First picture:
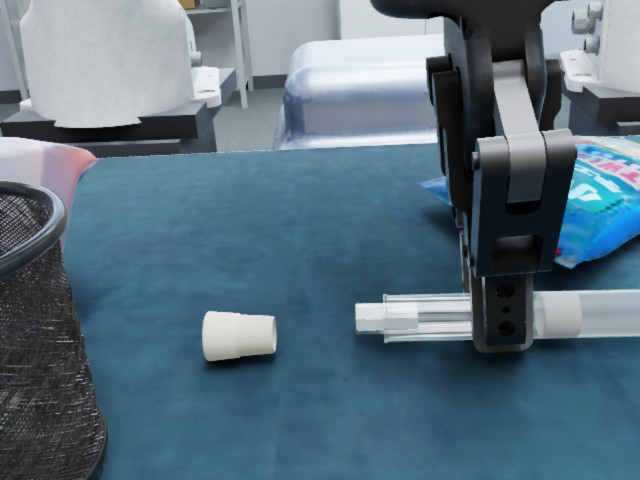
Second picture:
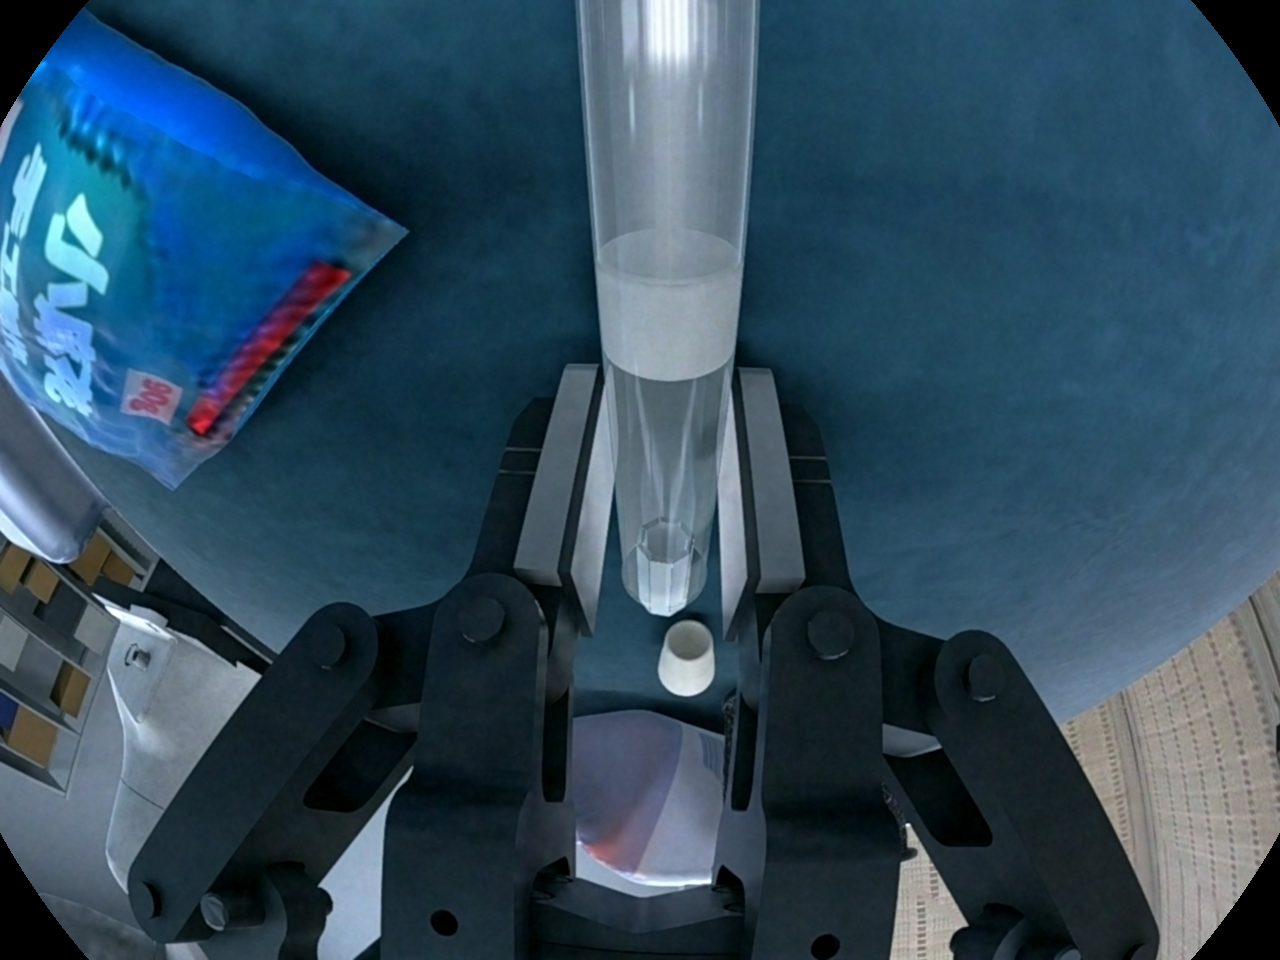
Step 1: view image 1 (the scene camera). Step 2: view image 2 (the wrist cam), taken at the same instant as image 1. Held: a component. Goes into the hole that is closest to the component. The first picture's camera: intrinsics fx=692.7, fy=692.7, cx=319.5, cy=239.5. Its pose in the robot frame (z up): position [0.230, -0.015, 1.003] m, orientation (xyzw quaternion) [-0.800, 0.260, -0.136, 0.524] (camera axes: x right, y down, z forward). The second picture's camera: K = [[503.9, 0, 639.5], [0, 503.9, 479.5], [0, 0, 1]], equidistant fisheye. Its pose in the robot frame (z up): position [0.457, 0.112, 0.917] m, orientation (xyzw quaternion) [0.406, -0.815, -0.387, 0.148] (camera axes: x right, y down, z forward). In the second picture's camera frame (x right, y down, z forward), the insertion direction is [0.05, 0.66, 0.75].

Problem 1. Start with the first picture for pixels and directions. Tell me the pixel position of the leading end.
(356, 319)

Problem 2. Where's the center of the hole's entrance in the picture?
(274, 334)

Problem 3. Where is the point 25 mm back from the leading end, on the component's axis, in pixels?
(418, 317)

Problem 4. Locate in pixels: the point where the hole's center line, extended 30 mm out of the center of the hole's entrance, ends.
(349, 332)

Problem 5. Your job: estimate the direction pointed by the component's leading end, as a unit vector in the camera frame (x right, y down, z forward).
[-1.00, 0.03, 0.08]

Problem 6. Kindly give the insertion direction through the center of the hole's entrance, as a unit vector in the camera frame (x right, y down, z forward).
[-1.00, 0.03, 0.05]

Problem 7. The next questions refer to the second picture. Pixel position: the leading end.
(663, 594)

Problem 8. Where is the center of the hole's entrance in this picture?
(688, 640)

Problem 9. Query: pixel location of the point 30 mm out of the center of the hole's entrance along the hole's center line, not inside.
(692, 593)

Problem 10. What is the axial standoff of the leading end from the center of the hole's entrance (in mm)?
32.6

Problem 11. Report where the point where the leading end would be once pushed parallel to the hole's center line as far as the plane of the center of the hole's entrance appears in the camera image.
(665, 645)

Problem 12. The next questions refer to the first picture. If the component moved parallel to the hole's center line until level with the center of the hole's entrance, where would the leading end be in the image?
(275, 321)

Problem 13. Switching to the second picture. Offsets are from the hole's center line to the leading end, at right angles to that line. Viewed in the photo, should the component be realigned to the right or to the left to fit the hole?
Right

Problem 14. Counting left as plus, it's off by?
7.2 mm

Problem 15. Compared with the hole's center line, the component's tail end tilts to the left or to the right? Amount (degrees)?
1° right

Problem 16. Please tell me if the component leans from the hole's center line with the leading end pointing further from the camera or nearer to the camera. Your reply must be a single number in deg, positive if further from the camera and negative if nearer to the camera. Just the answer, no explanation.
1

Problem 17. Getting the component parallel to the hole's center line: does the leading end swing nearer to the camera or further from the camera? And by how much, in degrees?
1° nearer

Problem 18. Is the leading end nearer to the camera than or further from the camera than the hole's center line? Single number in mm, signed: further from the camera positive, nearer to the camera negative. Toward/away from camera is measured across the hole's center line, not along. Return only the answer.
-1.8
